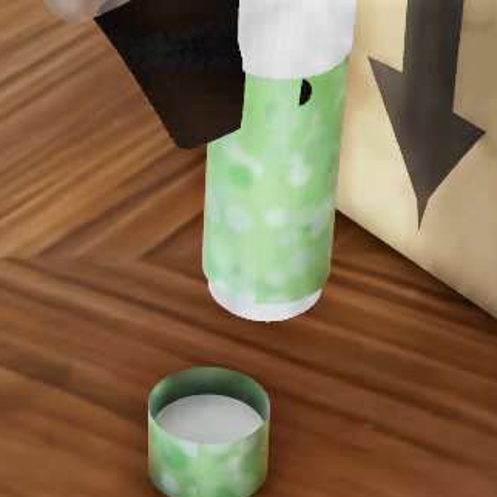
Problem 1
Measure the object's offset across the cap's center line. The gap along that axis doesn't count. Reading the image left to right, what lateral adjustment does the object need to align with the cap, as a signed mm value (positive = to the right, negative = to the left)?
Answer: -8 mm
